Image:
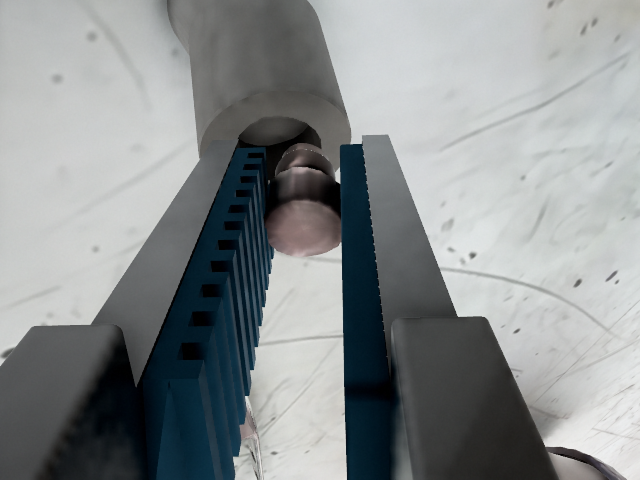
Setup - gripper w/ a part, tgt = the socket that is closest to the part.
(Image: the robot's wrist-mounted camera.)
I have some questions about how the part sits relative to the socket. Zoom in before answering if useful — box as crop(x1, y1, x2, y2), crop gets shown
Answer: crop(220, 10, 520, 310)
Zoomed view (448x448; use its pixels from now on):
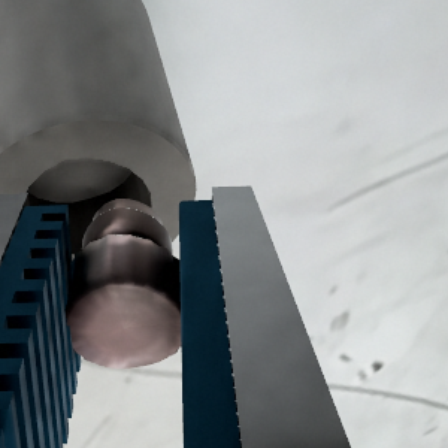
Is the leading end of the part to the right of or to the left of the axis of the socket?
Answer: Right
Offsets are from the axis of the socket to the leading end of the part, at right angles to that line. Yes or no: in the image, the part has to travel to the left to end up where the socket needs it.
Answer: Yes
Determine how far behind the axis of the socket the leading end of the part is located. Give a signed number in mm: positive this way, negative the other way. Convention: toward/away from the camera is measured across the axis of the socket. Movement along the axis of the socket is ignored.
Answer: -5
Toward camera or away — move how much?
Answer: 5 mm away from the camera.
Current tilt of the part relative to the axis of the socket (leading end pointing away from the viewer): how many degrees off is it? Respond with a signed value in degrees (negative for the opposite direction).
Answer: 9
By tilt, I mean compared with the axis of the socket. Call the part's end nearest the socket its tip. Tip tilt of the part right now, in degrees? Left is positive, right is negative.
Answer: -10°
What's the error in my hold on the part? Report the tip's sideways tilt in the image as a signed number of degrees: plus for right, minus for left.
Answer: 10°
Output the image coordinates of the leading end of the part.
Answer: (126, 227)
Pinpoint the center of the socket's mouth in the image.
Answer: (84, 208)
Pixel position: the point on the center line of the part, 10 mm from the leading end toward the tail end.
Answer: (123, 297)
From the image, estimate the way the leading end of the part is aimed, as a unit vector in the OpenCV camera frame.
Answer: [0.01, -0.72, 0.69]
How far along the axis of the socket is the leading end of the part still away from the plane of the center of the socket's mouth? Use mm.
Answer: 8 mm
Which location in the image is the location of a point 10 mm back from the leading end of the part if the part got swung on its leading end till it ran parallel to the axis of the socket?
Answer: (144, 306)
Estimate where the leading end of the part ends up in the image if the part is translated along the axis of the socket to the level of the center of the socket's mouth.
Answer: (113, 169)
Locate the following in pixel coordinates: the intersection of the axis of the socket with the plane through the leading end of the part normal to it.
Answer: (95, 266)
